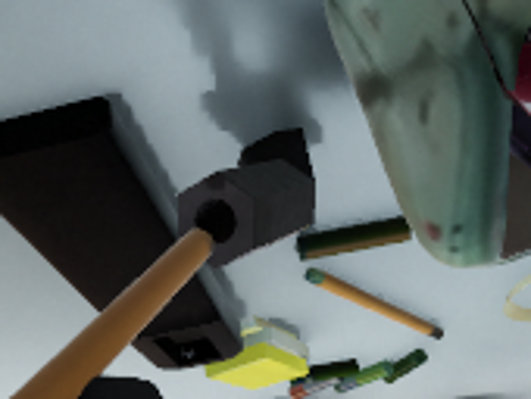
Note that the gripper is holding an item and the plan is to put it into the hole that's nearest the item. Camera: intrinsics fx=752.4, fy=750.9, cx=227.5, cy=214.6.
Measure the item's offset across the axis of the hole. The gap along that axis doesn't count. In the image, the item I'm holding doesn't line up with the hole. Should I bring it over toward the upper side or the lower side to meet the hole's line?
upper
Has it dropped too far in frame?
Yes
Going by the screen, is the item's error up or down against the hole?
The error is down on the screen.
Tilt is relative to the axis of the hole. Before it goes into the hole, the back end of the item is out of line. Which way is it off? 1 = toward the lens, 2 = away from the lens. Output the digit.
1
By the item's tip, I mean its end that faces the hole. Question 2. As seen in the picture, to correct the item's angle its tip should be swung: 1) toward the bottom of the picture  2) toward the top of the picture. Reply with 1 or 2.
1
